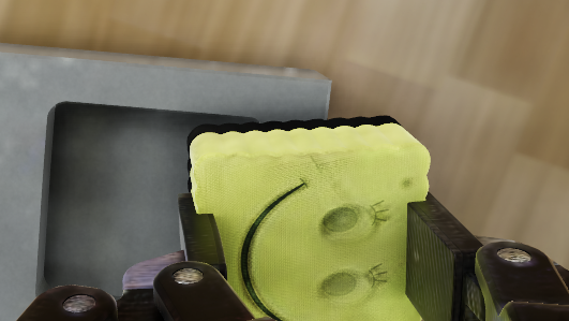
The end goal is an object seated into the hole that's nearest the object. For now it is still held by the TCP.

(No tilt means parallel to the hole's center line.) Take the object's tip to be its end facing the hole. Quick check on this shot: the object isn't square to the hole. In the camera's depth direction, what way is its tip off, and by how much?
Toward the camera, 6°

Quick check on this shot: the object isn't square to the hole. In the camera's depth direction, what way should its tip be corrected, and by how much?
Away from the camera, 6°

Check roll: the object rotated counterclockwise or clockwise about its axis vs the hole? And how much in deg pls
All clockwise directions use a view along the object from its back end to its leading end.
7° counterclockwise

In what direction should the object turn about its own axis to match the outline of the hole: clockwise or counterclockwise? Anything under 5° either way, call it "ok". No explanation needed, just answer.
clockwise
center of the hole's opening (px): (148, 216)
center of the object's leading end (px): (292, 219)
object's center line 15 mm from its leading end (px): (306, 248)
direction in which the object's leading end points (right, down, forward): [-0.02, -0.25, 0.97]
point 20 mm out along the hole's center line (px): (145, 245)
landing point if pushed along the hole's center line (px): (289, 213)
